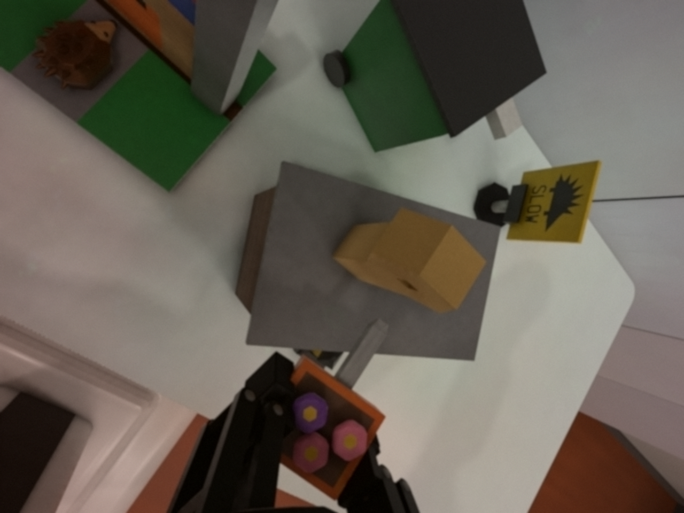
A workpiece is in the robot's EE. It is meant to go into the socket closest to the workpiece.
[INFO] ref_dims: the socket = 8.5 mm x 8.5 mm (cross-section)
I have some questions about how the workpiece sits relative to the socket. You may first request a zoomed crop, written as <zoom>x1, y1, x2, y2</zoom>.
<zoom>280, 220, 480, 420</zoom>
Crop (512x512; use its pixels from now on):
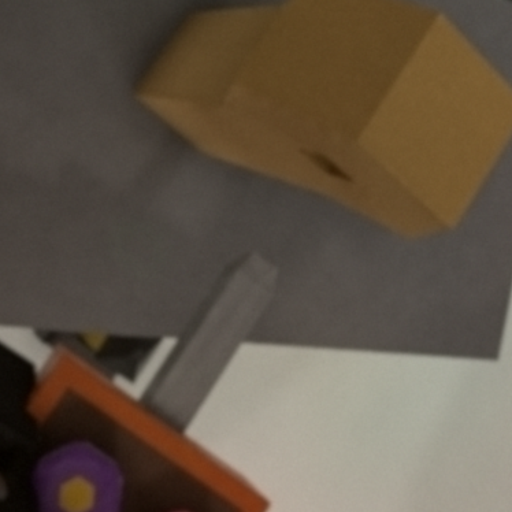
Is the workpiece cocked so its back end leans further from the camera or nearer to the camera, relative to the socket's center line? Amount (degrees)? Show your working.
If it were straight, the workpiece would be seen about 84° from end-on
It's seen about 82° from end-on
Its back end leans 84 - 82 = 2° nearer to the camera, so its leading end points further from the camera
Answer: Nearer, 2 degrees
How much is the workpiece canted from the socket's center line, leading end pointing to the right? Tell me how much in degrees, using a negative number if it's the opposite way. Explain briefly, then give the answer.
Leading end at (262, 259)
30 mm back along its center line: (151, 430)
If it were straight, that would be at (150, 429)
The difference has a component of 1.1 px to the right
At about 6.95 px/mm, that's 1.1 / 6.95 = 0.2 mm
Its back end leans asin(0.2 / 30) = 0° that way
Answer: 0
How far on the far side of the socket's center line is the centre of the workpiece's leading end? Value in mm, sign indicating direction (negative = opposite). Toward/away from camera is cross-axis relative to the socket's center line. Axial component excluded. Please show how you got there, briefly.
Leading end at (262, 259), socket at (326, 165)
Gap along the axis ≈ 22.0 mm
Pushed straight in, it lands at (338, 143)
Its miss has a component of 24.8 px nearer to the camera
Scale that way ≈ 1.43 px/mm
Offset = 24.8 / 1.43 = 17.3 mm
Answer: -17.3
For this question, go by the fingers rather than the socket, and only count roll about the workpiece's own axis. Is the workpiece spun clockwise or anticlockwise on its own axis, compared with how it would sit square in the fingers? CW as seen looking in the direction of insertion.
Anticlockwise
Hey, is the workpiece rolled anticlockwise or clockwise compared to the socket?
Anticlockwise
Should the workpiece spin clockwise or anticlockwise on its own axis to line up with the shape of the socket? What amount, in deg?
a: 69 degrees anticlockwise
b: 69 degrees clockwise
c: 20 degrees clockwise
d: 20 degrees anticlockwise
c
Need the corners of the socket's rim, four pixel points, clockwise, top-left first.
(297, 148), (325, 155), (356, 182), (327, 174)
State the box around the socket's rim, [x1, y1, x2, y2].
[297, 148, 356, 182]
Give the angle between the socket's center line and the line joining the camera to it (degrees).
77 degrees
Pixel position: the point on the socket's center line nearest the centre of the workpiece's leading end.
(258, 269)
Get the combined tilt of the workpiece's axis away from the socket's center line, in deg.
2 degrees
